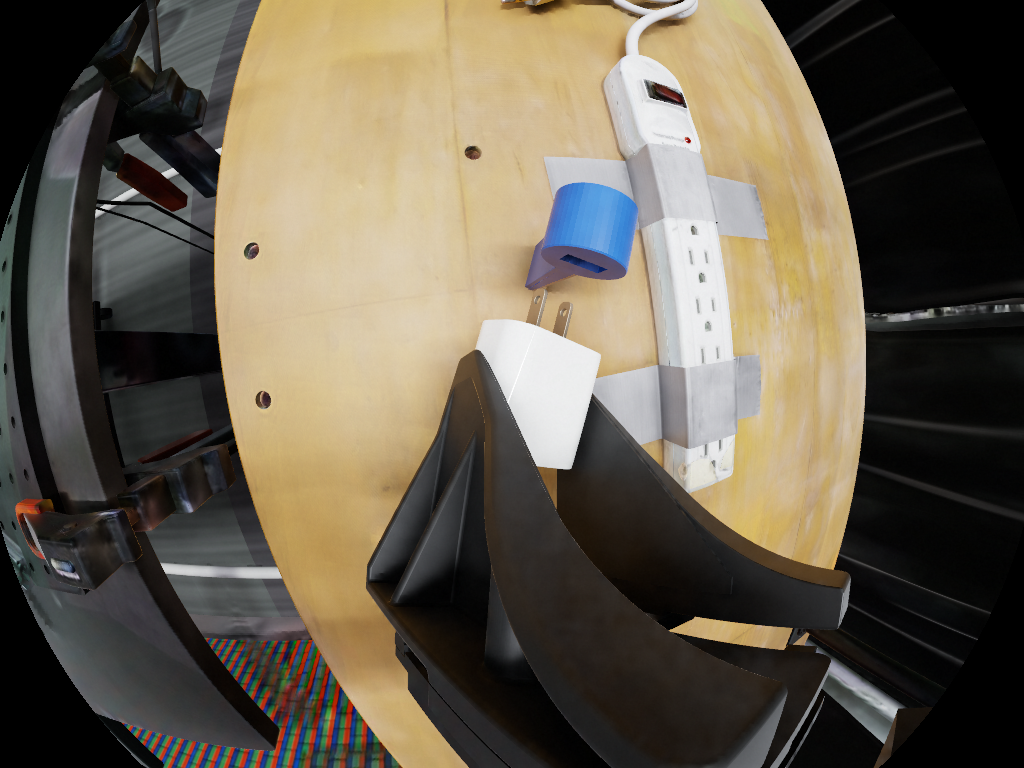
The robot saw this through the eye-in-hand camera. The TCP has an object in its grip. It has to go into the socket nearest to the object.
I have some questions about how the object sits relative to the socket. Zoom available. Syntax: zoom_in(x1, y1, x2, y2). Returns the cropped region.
zoom_in(460, 230, 710, 480)
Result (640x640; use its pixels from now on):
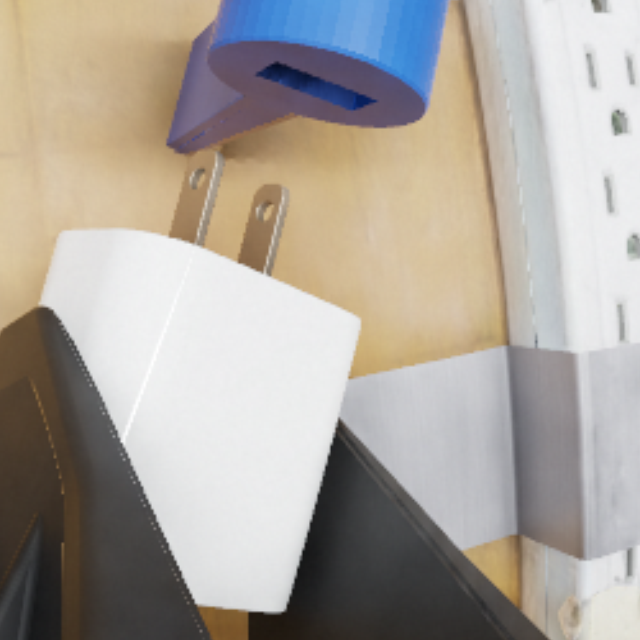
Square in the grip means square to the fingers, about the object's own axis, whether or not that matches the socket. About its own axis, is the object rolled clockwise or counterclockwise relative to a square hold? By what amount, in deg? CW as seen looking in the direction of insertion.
6° clockwise
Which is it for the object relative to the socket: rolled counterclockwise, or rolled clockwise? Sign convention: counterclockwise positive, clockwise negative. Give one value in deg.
-21
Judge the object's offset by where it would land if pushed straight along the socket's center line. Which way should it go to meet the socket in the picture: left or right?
Right
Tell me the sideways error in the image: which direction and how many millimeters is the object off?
Left, 7 mm
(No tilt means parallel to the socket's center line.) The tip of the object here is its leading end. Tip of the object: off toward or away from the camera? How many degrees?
Away, 4°
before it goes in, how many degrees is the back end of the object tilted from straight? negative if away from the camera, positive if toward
+4°
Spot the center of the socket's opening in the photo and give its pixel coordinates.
(316, 87)
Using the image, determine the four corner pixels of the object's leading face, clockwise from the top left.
(191, 151), (219, 147), (293, 186), (264, 187)
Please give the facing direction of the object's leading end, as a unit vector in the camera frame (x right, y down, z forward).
[0.26, -0.97, 0.02]
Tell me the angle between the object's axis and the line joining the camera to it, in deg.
74
